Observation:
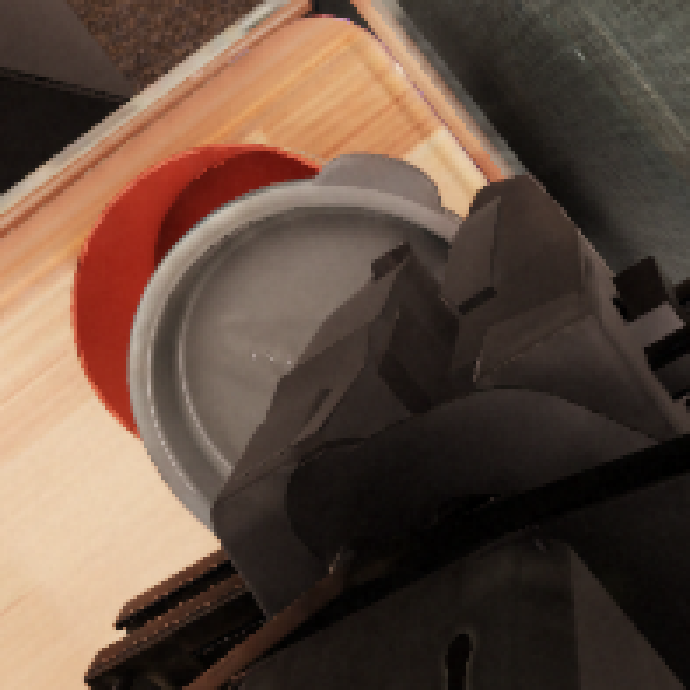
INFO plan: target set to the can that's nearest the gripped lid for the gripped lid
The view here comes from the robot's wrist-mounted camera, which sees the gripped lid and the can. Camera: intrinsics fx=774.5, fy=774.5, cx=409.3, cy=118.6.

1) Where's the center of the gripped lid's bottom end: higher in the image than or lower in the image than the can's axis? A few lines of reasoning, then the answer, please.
Leading end at (345, 370), can at (234, 303)
Gap along the axis ≈ 29.7 mm
Pushed straight in, it lands at (351, 329)
Its miss has a component of 26.6 px toward the bottom of the picture
Scale that way ≈ 5.13 px/mm
Offset = 26.6 / 5.13 = 5.2 mm
Answer: Lower
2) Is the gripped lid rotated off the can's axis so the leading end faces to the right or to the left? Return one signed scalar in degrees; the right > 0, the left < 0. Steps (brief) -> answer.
Leading end at (345, 370)
10 mm back along its center line: (333, 403)
If it were straight, that would be at (342, 388)
The difference has a component of 9.0 px to the left
At about 6.84 px/mm, that's 9.0 / 6.84 = 1.3 mm
Its rear end leans asin(1.3 / 10) = 7° that way, so its leading end points to the right
Answer: 7
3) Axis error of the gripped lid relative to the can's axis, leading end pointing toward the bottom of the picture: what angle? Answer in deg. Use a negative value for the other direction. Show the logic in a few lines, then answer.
Leading end at (345, 370)
10 mm back along its center line: (333, 403)
If it were straight, that would be at (342, 388)
The difference has a component of 15.8 px toward the bottom of the picture
At about 6.93 px/mm, that's 15.8 / 6.93 = 2.3 mm
Its rear end leans asin(2.3 / 10) = 13° that way, so its leading end points toward the top of the picture
Answer: -13
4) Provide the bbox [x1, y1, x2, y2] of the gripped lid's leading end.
[175, 201, 521, 525]
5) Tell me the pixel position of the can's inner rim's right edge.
(391, 302)
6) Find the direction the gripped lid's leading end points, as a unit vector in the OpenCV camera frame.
[0.09, -0.18, 0.98]
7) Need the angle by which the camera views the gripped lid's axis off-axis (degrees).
30°
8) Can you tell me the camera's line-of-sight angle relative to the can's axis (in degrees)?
14°
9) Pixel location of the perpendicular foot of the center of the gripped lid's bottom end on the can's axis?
(200, 338)
